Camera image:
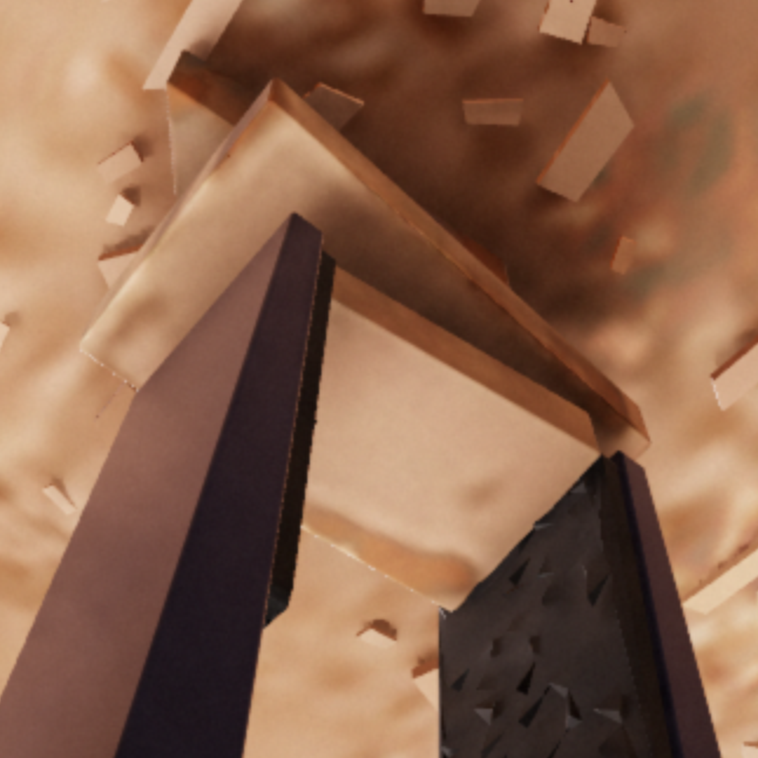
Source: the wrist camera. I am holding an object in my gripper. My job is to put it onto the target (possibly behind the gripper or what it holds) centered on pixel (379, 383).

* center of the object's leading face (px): x=391, y=418
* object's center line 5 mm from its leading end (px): x=392, y=443
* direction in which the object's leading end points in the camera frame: [0.01, -0.30, 0.95]
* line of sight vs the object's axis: 29°
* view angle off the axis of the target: 28°
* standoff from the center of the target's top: 3 mm
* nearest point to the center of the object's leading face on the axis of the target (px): x=379, y=396
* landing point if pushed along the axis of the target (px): x=391, y=405
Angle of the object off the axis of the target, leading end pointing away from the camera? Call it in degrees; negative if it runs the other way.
0
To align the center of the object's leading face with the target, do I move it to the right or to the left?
left
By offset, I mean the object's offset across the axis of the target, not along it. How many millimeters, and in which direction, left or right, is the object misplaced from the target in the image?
1 mm, right
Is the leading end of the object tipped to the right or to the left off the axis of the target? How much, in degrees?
0°
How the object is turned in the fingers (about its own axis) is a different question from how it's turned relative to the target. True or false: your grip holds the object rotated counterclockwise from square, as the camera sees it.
True
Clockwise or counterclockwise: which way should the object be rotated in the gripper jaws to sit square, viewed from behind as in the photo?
Clockwise
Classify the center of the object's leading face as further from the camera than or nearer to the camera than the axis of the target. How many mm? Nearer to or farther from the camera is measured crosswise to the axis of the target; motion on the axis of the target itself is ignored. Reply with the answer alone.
further, 3 mm
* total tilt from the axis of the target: 0°
